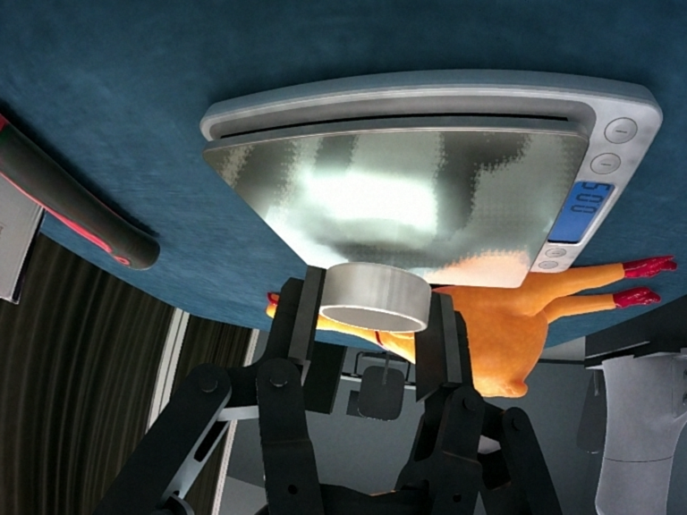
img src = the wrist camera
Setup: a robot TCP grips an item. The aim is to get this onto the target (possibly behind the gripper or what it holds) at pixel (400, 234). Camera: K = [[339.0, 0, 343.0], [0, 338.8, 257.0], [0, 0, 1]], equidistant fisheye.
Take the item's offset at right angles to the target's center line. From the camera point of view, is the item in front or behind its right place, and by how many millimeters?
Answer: Behind, 20 mm
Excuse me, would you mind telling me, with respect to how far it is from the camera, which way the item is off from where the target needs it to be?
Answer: Too far from the camera
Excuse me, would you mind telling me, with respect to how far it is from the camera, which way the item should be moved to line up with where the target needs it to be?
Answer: Nearer the camera
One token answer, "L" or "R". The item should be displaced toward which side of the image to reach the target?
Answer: R
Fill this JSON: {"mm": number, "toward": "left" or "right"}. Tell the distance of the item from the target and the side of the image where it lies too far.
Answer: {"mm": 6, "toward": "left"}
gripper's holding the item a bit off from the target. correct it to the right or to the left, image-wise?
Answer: to the right
